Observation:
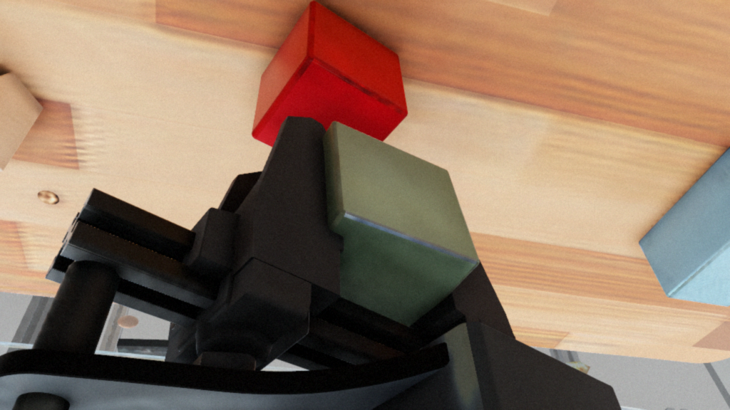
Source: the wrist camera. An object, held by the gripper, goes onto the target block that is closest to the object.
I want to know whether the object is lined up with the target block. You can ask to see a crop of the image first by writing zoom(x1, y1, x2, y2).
zoom(140, 40, 510, 410)
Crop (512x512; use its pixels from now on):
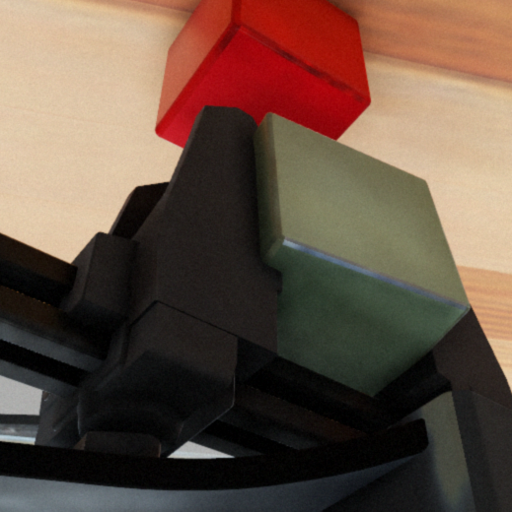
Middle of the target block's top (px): [261, 120]
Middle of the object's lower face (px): [304, 212]
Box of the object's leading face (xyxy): [184, 108, 428, 295]
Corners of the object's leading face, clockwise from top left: [266, 108], [428, 179], [334, 295], [184, 243]
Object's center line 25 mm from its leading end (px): [319, 327]
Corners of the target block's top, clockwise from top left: [233, 20], [375, 103], [284, 201], [151, 136]
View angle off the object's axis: 39.6°
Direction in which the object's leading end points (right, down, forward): [-0.09, -0.65, 0.76]
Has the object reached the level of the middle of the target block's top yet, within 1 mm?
No
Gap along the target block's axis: 2.44 cm
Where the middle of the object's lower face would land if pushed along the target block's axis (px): [300, 120]
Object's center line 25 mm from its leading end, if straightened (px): [310, 337]
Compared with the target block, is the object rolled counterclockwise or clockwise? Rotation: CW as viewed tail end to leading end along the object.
Counterclockwise
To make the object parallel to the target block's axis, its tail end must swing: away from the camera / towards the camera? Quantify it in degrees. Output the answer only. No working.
Away, 5.0°
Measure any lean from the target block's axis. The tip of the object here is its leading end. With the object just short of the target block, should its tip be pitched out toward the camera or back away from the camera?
Out toward the camera
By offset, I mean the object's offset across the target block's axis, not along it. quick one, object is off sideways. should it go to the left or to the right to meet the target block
to the left
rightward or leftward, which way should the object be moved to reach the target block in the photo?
leftward
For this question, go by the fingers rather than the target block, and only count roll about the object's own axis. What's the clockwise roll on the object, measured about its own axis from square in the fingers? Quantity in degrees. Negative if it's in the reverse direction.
-9.1
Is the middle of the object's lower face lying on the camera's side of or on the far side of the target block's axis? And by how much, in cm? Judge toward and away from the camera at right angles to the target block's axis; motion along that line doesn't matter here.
Far side, 0.02 cm
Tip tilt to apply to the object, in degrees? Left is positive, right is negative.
-2.7°
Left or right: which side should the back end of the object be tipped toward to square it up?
Left
